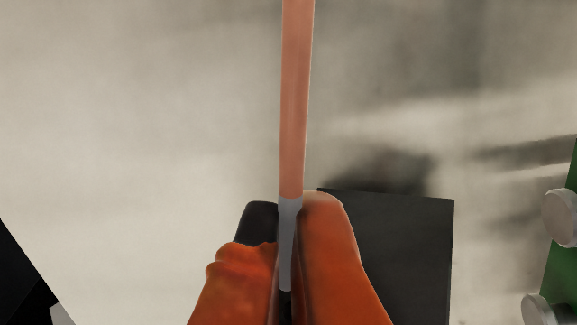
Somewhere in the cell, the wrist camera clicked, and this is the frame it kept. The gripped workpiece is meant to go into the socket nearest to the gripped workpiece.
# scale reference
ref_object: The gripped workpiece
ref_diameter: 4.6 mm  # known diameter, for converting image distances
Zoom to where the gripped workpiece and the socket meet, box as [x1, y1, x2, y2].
[180, 155, 350, 325]
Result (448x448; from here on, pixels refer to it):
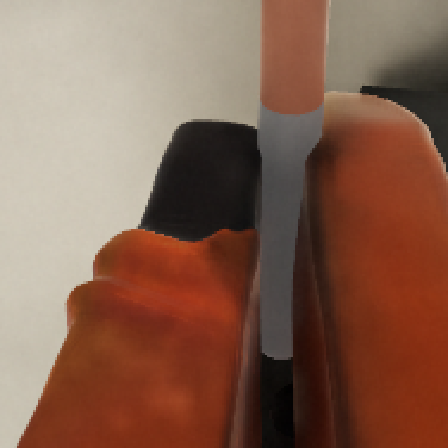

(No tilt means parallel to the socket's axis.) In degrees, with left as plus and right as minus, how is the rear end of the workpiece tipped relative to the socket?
-12°

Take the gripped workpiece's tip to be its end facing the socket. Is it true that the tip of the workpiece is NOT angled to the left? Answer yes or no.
no

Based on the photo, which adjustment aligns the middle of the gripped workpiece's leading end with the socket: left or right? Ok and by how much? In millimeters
right, 0.5 mm
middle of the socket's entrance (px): [302, 408]
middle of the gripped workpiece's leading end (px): [280, 347]
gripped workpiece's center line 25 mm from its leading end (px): [291, 99]
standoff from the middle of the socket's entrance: 8.0 mm
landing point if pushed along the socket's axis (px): [297, 409]
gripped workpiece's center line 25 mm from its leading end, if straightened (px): [218, 103]
